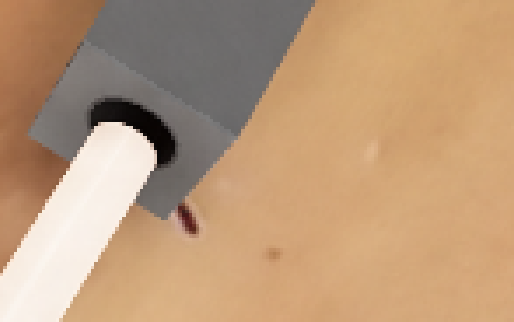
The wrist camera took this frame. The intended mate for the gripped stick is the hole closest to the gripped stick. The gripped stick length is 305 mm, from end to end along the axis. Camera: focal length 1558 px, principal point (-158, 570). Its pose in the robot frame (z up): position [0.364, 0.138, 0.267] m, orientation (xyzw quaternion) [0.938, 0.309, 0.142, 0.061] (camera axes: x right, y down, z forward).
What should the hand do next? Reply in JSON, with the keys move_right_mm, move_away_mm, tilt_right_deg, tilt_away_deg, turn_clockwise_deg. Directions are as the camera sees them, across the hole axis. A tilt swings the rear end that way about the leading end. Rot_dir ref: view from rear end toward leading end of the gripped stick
{"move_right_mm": 0.0, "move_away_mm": -0.2, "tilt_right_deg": 0, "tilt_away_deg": 0, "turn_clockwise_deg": 0}
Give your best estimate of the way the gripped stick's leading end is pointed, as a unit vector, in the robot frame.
[0.00, 0.95, -0.33]
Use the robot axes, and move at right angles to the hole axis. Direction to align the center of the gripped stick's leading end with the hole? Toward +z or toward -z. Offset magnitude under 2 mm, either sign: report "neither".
neither
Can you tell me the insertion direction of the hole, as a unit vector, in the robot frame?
[0.00, 0.95, -0.32]
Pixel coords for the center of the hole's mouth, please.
(132, 133)
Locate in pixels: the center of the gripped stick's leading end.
(124, 147)
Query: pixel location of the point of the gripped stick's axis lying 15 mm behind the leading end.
(80, 223)
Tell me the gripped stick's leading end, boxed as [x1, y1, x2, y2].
[91, 122, 156, 172]
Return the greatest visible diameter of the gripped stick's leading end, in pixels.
71 px
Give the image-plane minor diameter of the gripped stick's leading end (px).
42 px
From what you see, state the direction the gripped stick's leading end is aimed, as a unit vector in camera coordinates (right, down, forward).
[0.49, -0.83, 0.28]
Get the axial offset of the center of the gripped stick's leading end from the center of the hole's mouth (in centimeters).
0.27 cm
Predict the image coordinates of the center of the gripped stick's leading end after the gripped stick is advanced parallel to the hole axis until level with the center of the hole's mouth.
(131, 134)
